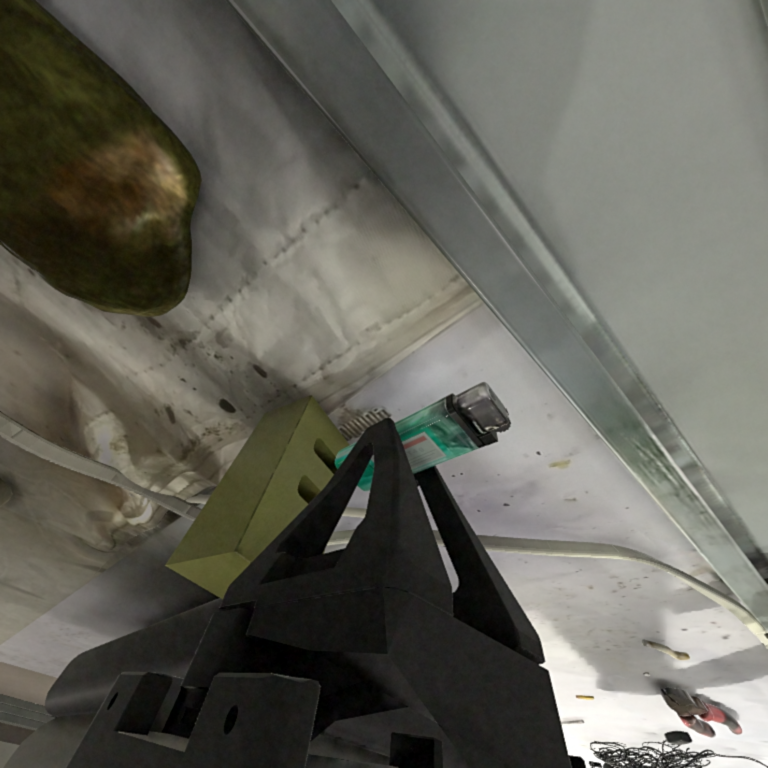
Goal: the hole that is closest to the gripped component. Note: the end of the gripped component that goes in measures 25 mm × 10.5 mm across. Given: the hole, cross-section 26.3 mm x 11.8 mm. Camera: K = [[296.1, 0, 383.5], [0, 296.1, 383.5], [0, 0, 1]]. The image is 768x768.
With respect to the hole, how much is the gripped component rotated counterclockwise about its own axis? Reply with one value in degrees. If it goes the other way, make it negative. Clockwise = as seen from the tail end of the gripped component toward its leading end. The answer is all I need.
-3
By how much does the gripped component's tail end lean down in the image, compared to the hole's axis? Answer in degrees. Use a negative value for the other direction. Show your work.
Leading end at (352, 471)
50 mm back along its center line: (435, 434)
If it were straight, that would be at (447, 445)
The difference has a component of 12.7 px up in the image
At about 2.36 px/mm, that's 12.7 / 2.36 = 5.4 mm
Its tail end leans asin(5.4 / 50) = 6° that way, so its leading end points down in the image
So: -6
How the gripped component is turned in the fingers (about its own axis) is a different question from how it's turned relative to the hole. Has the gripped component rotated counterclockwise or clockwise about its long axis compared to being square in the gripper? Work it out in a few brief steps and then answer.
Across its leading end, its midline runs from (335, 456) to (368, 485)
Square in the fingers, that would run from (334, 458) to (369, 483)
So it's rolled about 6° clockwise
So: Clockwise
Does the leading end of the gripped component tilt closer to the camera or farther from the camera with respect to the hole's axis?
Farther
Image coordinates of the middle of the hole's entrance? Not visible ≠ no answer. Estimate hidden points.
(314, 496)
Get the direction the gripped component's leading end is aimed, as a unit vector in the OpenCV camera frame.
[-0.75, 0.45, 0.48]
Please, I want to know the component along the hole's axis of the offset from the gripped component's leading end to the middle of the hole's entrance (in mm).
26.0 mm
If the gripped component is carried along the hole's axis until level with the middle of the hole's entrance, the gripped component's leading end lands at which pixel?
(310, 483)
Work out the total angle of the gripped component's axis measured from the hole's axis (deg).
14°
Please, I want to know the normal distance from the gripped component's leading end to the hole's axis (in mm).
7.3 mm
